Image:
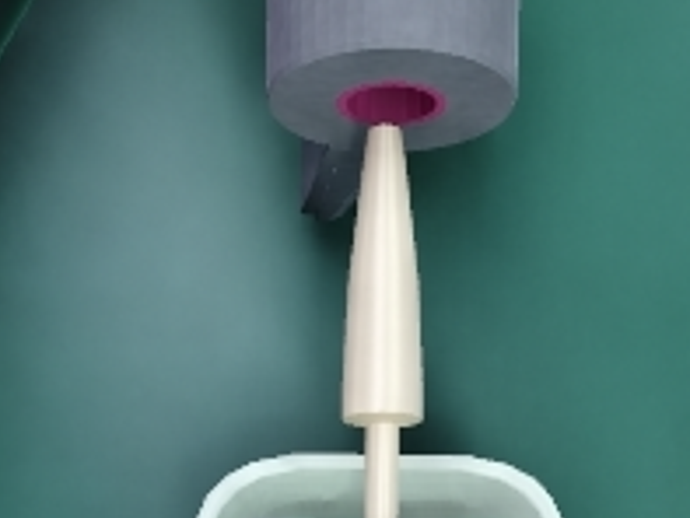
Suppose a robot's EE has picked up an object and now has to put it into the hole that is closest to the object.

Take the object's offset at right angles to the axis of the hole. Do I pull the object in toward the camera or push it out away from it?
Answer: Pull it in toward the camera, 2.3 mm.
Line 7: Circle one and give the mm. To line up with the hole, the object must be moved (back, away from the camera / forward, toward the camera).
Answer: Forward, toward the camera, 2.3 mm
